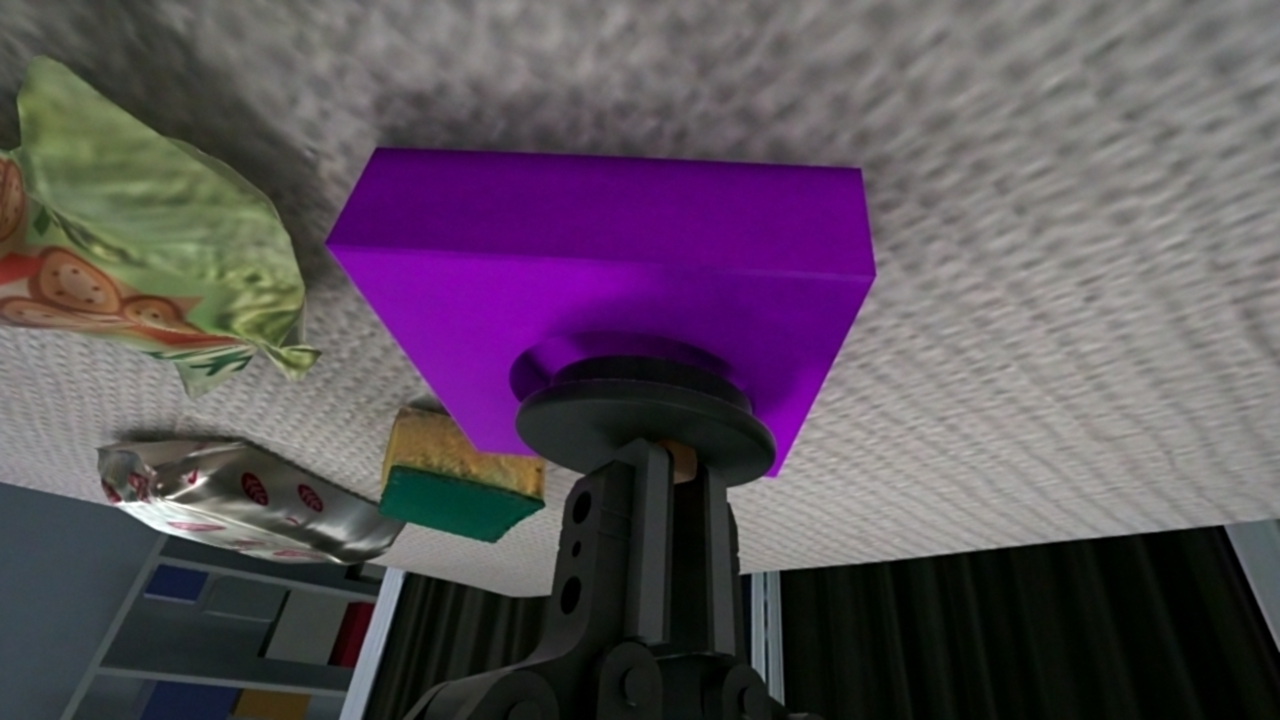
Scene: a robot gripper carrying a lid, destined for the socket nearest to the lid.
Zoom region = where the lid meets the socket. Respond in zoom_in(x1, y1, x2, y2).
zoom_in(350, 20, 970, 640)
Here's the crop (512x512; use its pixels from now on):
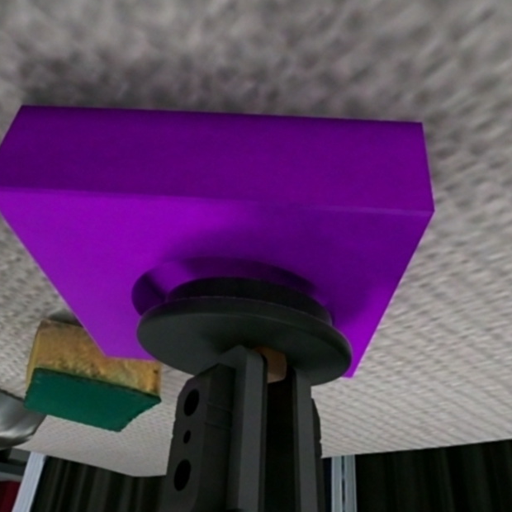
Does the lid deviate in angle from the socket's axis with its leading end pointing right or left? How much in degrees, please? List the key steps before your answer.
Leading end at [247, 316]
10 mm back along its center line: [242, 349]
If it were straight, that would be at [243, 348]
The difference has a component of 0.9 px left
At about 3.59 px/mm, that's 0.9 / 3.59 = 0.3 mm
Its back end leans asin(0.3 / 10) = 2° that way, so its leading end points right
Answer: right, 2°
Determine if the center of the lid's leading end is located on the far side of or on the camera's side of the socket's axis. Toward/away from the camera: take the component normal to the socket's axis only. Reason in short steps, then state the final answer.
Leading end at [247, 316], socket at [232, 314]
Gap along the axis ≈ 4.2 mm
Pushed straight in, it lands at [248, 303]
Its miss has a component of 12.3 px towards the camera
Scale that way ≈ 1.54 px/mm
Offset = 12.3 / 1.54 = 8.0 mm
Answer: camera's side
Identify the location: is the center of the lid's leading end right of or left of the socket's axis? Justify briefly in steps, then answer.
Leading end at [247, 316], socket at [232, 314]
Gap along the axis ≈ 4.2 mm
Pushed straight in, it lands at [248, 303]
Its miss has a component of 15.0 px right
Scale that way ≈ 3.32 px/mm
Offset = 15.0 / 3.32 = 4.5 mm
Answer: right
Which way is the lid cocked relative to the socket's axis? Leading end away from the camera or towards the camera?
towards
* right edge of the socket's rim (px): [332, 326]
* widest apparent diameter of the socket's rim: 205 px
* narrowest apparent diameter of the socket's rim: 94 px
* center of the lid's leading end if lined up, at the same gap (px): [230, 326]
